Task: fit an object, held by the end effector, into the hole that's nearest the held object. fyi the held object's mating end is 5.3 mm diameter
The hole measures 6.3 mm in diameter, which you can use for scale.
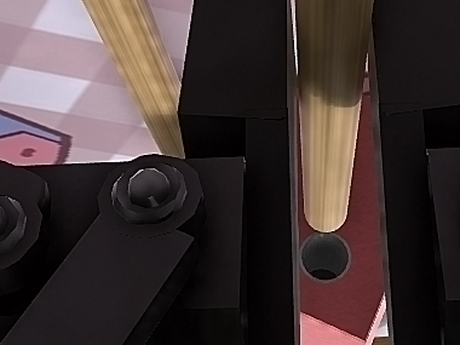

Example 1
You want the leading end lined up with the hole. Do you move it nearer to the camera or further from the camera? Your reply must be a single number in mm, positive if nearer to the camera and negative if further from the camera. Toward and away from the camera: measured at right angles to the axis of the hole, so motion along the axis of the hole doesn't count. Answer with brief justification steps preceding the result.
Leading end at [325, 214], hole at [325, 256]
Gap along the axis ≈ 17.2 mm
Pushed straight in, it lands at [321, 259]
Its miss has a component of 2.6 px nearer to the camera
Scale that way ≈ 7.23 px/mm
Offset = 2.6 / 7.23 = 0.4 mm
Answer: -0.4
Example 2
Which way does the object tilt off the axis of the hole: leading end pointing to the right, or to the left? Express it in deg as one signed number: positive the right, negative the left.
1
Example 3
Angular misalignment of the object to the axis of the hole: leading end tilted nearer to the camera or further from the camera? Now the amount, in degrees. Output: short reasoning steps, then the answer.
Leading end at [325, 214]
50 mm back along its center line: [331, 55]
If it were straight, that would be at [343, 9]
The difference has a component of 45.7 px nearer to the camera
At about 10.31 px/mm, that's 45.7 / 10.31 = 4.4 mm
Its rear end leans asin(4.4 / 50) = 5° that way, so its leading end points further from the camera
Answer: 5° further
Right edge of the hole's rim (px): [348, 259]
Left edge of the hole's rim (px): [301, 254]
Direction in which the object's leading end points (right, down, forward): [0.02, 0.47, 0.88]
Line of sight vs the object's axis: 15°
